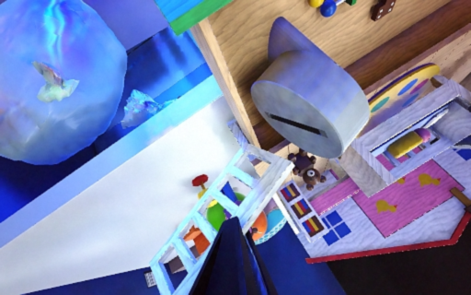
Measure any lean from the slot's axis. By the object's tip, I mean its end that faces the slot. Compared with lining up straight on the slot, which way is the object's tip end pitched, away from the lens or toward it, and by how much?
Away from the lens, 3°
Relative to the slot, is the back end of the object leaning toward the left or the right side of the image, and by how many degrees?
Toward the right side, 3 degrees
